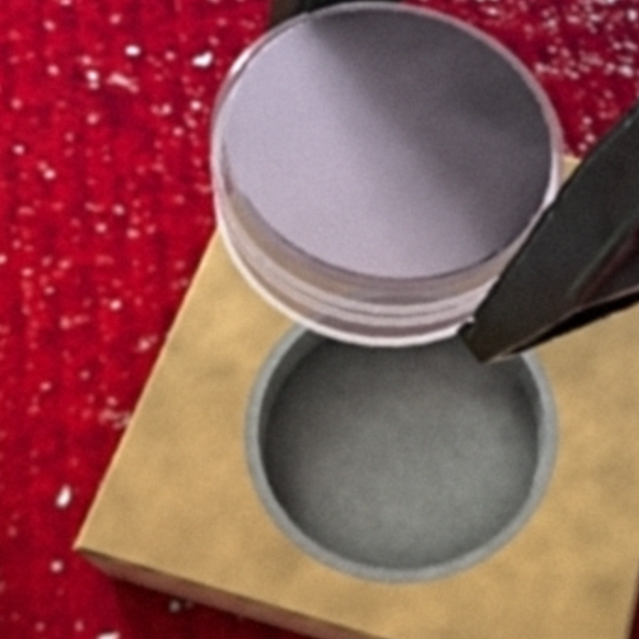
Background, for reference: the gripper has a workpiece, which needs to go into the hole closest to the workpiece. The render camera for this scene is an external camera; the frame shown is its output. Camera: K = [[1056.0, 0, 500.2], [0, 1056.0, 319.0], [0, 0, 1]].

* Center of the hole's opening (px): (403, 424)
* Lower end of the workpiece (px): (382, 201)
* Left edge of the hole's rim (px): (257, 426)
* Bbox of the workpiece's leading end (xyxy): [216, 71, 540, 348]
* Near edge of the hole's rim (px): (404, 570)
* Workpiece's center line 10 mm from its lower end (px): (390, 153)
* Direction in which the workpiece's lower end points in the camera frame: [-0.19, 0.43, 0.88]
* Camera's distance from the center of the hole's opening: 15.3 cm
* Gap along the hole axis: 36.1 mm
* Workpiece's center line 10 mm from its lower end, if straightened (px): (381, 156)
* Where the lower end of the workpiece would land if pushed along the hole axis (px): (385, 322)
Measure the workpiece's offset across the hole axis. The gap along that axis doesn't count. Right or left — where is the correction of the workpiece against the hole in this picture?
Right
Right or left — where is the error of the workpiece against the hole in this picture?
Left
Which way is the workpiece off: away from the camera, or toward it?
away
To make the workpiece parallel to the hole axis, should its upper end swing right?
No
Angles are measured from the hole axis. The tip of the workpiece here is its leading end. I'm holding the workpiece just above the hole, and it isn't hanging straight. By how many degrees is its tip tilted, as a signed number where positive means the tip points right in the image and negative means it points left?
-6°
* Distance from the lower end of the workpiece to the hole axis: 16.3 mm
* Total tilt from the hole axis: 6°
